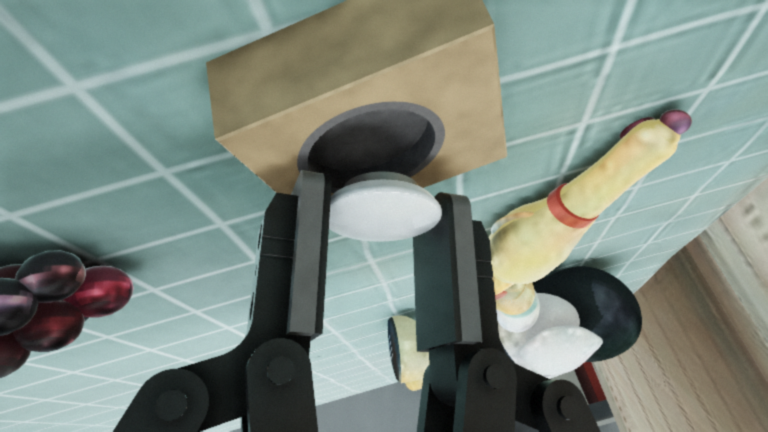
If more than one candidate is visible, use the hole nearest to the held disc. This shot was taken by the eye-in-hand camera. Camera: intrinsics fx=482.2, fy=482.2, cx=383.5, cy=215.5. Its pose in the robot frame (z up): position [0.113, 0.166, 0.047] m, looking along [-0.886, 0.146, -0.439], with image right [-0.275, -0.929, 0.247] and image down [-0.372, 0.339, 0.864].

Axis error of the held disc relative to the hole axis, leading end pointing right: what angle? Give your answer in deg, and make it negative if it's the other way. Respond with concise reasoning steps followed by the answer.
Leading end at [380, 190]
10 mm back along its center line: [381, 227]
If it were straight, that would be at [390, 225]
The difference has a component of 9.4 px left
At about 4.11 px/mm, that's 9.4 / 4.11 = 2.3 mm
Its back end leans asin(2.3 / 10) = 13° that way, so its leading end points right
Answer: 13
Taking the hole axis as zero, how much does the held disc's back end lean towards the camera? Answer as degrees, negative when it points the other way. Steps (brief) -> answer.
If it were straight, the held disc would be seen about 61° from end-on
It's seen about 62° from end-on
Its back end leans 62 - 61 = 1° farther from the camera, so its leading end points closer to the camera
Answer: -1
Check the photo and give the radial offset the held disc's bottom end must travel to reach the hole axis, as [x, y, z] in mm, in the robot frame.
[5.7, -1.5, 0.0]
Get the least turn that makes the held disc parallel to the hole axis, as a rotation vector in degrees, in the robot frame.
[13, -2, 0]
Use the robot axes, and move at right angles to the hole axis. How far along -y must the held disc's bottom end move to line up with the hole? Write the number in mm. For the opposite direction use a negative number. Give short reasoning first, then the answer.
Move right ≈ 0.6 mm, along [-0.15, -0.99, 0.00]
Move farther from the camera ≈ -5.8 mm, along [-0.99, 0.15, 0.00]
y: 0.6 × -0.99 + -5.8 × 0.15 = -1.5 mm
Answer: 1.5
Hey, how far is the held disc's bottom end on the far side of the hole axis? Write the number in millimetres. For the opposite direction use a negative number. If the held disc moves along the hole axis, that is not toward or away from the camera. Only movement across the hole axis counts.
5.8
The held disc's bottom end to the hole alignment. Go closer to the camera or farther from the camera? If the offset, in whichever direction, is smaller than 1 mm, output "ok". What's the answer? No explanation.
closer
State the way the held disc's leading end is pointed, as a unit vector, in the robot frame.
[-0.03, -0.23, -0.97]
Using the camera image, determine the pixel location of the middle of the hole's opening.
[372, 153]
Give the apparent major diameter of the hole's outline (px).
131 px
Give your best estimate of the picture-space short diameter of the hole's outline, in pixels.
73 px
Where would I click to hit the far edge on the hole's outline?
[381, 184]
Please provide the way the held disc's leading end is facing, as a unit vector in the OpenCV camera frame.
[-0.02, -0.91, 0.42]
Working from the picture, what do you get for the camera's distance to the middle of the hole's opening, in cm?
12.1 cm
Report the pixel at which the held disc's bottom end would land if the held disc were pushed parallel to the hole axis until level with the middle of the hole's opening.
[373, 166]
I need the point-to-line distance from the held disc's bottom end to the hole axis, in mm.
5.9 mm
